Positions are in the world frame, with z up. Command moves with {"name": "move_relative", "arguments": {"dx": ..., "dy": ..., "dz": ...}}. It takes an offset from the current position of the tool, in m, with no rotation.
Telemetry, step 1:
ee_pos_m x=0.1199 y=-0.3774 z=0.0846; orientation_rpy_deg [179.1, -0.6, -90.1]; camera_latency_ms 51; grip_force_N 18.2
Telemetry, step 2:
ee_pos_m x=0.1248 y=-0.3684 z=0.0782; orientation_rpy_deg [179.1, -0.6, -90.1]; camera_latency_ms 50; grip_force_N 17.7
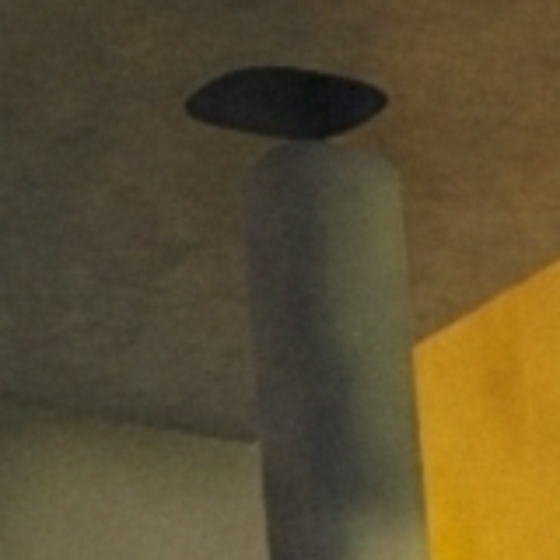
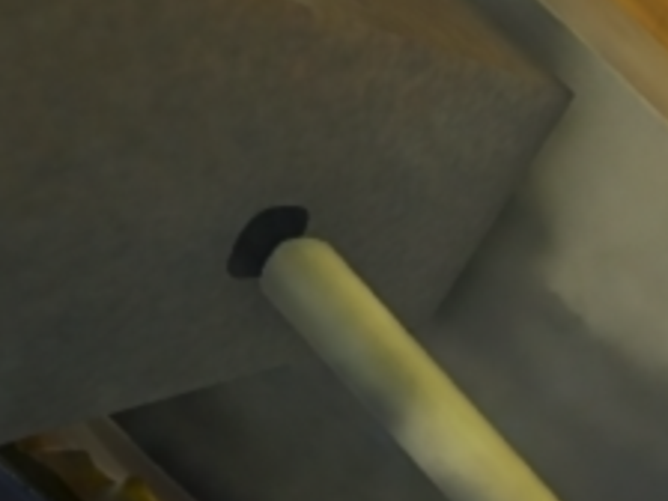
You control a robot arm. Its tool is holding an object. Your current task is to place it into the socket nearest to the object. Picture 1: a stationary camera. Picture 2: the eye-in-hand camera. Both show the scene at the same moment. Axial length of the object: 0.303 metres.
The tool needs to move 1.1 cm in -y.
{"name": "move_relative", "arguments": {"dx": 0.0000, "dy": -0.0110, "dz": 0.0000}}
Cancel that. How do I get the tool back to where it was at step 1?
{"name": "move_relative", "arguments": {"dx": -0.0049, "dy": -0.0090, "dz": 0.0064}}
